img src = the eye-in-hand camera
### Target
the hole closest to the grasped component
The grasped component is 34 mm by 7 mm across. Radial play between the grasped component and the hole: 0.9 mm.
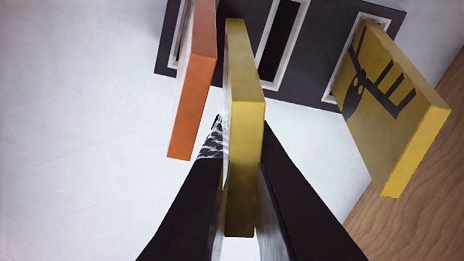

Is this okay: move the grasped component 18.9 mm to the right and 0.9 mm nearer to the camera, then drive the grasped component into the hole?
No. Tilt the grasped component's back end 9.7° further from the camera, pivoting on its leading end. Twist it 11.2° clockwise, as seen from its back end. Then make that move, and slide it straight in.
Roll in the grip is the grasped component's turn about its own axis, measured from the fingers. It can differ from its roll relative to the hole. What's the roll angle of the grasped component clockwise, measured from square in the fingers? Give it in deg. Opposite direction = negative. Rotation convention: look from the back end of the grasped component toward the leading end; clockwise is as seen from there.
1.4
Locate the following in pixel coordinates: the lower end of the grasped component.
(232, 61)
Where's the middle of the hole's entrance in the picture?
(277, 44)
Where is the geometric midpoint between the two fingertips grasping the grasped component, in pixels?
(240, 137)
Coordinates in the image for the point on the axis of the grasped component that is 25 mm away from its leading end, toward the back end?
(234, 80)
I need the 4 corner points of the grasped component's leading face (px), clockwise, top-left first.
(225, 17), (243, 18), (238, 101), (221, 100)
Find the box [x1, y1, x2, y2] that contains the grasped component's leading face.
[221, 17, 243, 101]
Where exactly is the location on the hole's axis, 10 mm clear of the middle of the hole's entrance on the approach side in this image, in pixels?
(280, 54)
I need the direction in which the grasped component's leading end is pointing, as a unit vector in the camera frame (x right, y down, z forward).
[-0.03, -0.41, 0.91]
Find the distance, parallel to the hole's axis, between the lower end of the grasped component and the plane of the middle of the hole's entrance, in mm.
4.8 mm
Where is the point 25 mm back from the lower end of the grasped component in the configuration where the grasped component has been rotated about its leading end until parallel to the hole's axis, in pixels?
(235, 91)
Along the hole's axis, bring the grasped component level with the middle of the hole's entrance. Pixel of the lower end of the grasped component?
(231, 56)
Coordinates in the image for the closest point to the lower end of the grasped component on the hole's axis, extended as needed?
(278, 48)
